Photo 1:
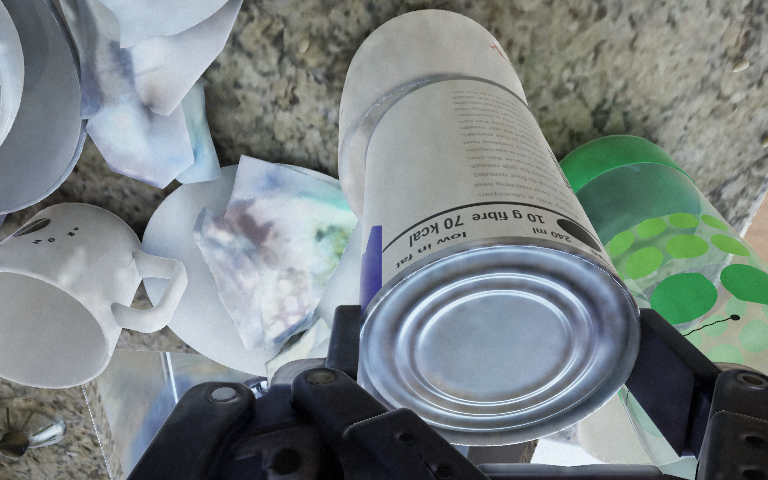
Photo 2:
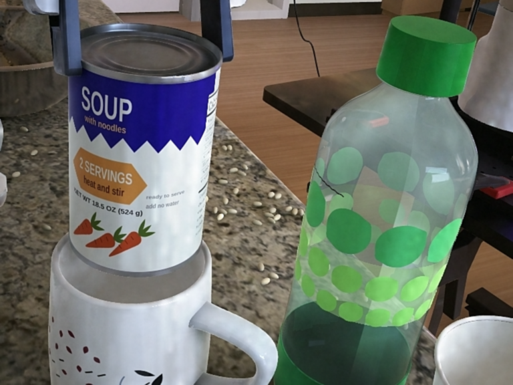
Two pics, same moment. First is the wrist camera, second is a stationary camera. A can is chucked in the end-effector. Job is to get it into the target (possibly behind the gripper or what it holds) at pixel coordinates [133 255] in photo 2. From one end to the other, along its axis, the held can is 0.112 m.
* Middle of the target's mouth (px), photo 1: [439, 172]
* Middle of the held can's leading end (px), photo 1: [453, 162]
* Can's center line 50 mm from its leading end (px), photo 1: [467, 228]
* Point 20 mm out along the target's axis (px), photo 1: [442, 194]
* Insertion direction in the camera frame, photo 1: [0.01, -0.56, 0.83]
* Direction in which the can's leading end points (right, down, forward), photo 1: [0.00, -0.57, 0.82]
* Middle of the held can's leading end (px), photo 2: [136, 236]
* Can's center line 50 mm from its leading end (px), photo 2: [140, 159]
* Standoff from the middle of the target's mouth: 6.3 mm
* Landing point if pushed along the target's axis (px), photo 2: [136, 245]
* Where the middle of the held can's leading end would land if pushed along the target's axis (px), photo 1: [452, 155]
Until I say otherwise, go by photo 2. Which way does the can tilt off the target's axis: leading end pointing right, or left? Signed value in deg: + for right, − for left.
-1
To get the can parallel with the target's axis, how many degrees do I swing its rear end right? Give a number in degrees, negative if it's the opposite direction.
-1
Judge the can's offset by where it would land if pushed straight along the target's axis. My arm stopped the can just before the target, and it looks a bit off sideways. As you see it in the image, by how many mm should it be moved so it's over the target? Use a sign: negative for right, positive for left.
+1.6 mm
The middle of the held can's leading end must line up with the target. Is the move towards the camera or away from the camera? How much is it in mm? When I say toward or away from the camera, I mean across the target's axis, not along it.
Towards, 9.4 mm
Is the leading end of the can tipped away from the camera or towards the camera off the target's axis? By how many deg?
0°
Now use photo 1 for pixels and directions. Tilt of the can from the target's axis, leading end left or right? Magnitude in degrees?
Left, 1°
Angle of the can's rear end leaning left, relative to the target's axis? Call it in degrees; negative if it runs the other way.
-1
